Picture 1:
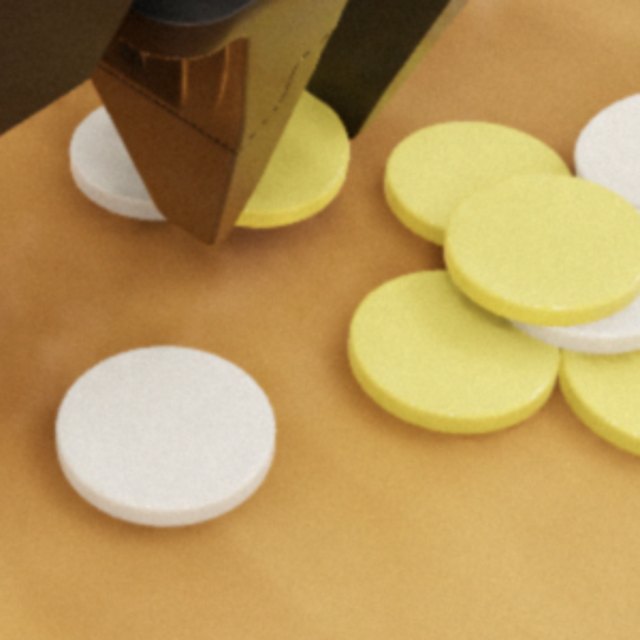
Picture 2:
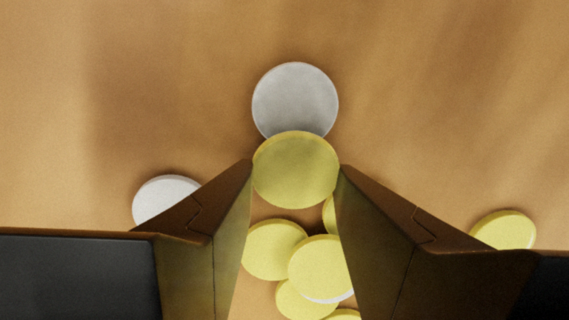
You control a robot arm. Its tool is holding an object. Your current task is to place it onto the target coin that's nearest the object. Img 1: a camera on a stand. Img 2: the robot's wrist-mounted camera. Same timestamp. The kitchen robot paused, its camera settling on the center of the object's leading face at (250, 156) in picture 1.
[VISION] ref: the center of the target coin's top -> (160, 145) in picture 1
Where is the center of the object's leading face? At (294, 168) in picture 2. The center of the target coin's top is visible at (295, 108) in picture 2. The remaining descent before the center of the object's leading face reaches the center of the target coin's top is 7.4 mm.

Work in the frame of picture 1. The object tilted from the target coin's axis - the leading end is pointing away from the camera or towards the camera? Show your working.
Leading end at (250, 156)
10 mm back along its center line: (258, 108)
If it were straight, that would be at (253, 101)
The difference has a component of 6.0 px towards the camera
At about 4.16 px/mm, that's 6.0 / 4.16 = 1.4 mm
Its back end leans asin(1.4 / 10) = 8° that way, so its leading end points away from the camera
Answer: away
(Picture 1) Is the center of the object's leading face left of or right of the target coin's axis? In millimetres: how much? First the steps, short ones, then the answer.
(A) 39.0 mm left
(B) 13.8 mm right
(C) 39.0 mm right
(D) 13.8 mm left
Leading end at (250, 156), target coin at (160, 145)
Gap along the axis ≈ 7.4 mm
Pushed straight on, it lands at (248, 195)
Its miss has a component of 89.5 px right
Scale that way ≈ 6.5 px/mm
Offset = 89.5 / 6.5 = 13.8 mm
Answer: B
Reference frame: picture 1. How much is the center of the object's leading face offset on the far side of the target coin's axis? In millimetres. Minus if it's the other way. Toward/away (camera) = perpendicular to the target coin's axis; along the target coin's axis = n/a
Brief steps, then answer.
Picture 1: leading end at (250, 156), target coin at (160, 145)
Picture 2: leading end at (294, 168), target coin at (295, 108)
Let g be the gap along the axis, d the offset away from picture 1's camera, and s the offset to the right in picture 1
s ≈ 13.8 mm
In picture 1 it looks -1.7 mm out along the axis: 0.79 g + 0.61 d - 0.02 s = -1.7
In picture 2 it looks -7.8 mm across the axis (right is positive): 0.96 d + 0.26 s = -7.8
Solving: g = 7.4 mm, d = -11.9 mm
Answer: -11.9
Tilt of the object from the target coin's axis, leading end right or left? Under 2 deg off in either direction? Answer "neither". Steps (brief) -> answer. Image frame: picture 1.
Leading end at (250, 156)
10 mm back along its center line: (258, 108)
If it were straight, that would be at (253, 101)
The difference has a component of 5.0 px right
At about 6.98 px/mm, that's 5.0 / 6.98 = 0.7 mm
Its back end leans asin(0.7 / 10) = 4° that way, so its leading end points left
Answer: left
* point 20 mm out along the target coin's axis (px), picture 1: (160, 38)
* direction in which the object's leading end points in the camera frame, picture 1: [-0.06, 0.65, 0.76]
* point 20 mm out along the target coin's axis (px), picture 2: (303, 127)
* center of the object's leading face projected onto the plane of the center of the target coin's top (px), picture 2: (292, 159)
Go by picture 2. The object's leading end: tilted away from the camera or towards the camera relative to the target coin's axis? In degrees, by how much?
towards, 7 deg
